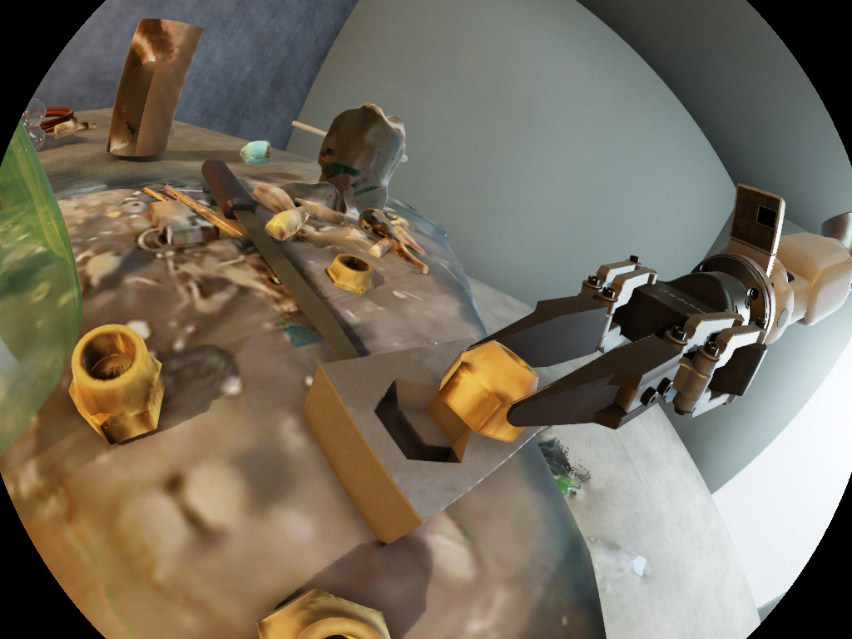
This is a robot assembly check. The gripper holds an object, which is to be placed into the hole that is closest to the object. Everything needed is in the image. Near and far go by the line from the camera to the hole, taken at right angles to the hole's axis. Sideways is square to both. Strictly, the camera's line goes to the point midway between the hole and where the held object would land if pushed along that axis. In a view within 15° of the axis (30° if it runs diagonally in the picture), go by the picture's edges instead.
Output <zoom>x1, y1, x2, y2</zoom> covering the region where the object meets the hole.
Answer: <zoom>250, 260, 510, 520</zoom>
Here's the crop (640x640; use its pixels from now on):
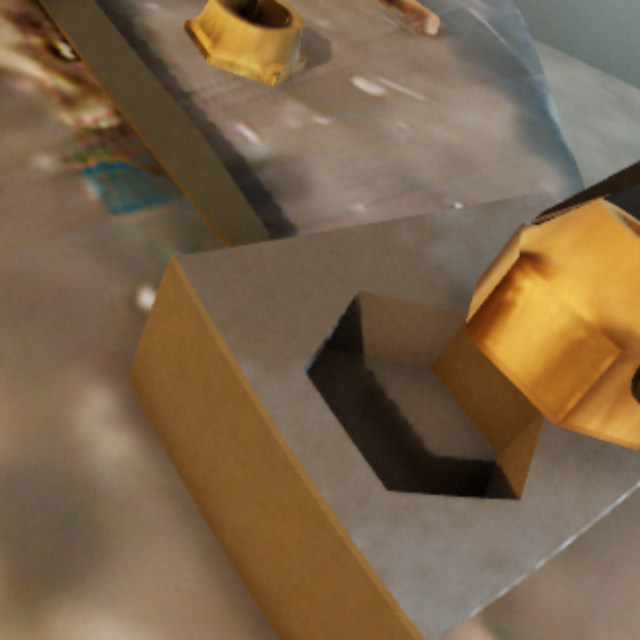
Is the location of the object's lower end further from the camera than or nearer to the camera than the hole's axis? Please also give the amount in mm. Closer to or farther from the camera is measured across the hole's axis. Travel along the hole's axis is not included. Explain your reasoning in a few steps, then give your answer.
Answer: Leading end at x=552, y=368, hole at x=434, y=391
Gap along the axis ≈ 4.2 mm
Pushed straight in, it lands at x=532, y=390
Its miss has a component of 64.4 px further from the camera
Scale that way ≈ 5.93 px/mm
Offset = 64.4 / 5.93 = 10.9 mm
Answer: 10.9 mm further
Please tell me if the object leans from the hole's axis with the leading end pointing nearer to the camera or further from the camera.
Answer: Nearer
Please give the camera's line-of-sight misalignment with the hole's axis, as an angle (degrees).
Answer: 46
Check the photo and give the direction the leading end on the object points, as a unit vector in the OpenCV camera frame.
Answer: [-0.57, 0.80, 0.19]
